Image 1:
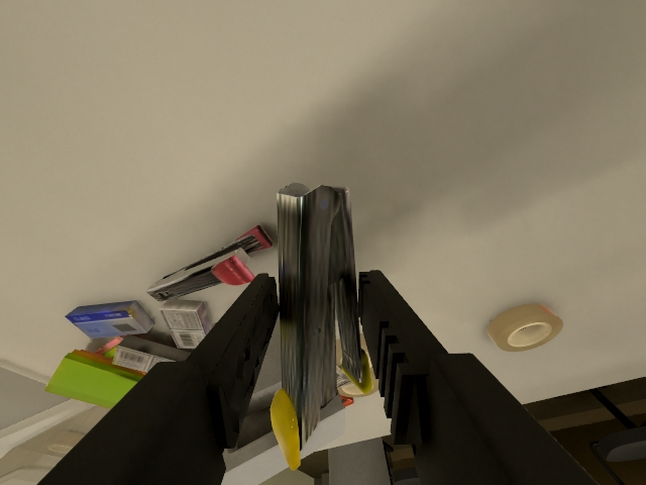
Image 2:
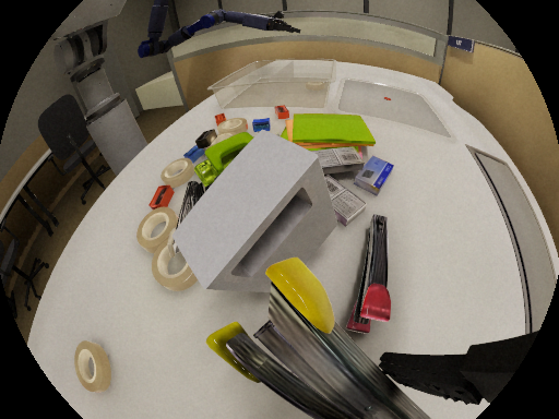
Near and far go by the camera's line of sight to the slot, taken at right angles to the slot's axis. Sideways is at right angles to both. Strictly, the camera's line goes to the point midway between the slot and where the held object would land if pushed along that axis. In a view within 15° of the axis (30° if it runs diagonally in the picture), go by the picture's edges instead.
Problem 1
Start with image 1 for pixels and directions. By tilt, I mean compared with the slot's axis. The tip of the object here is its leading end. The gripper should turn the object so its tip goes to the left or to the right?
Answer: So the tip goes to the right.

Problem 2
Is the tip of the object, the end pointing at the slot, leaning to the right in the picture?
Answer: No

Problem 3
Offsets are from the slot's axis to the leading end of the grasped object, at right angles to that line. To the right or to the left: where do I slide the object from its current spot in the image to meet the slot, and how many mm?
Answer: To the left, 21.9 mm

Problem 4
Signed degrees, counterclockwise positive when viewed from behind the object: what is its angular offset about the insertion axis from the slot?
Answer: +15

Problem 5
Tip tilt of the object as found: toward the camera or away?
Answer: As found, the tip is tilted 8° toward the camera.

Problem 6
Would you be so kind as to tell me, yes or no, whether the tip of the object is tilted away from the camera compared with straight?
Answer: No

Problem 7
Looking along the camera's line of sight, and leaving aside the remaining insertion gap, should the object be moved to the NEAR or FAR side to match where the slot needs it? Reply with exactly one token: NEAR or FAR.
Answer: FAR

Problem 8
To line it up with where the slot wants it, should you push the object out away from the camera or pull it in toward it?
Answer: Push out

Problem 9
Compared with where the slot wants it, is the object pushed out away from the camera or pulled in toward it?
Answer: Pulled in
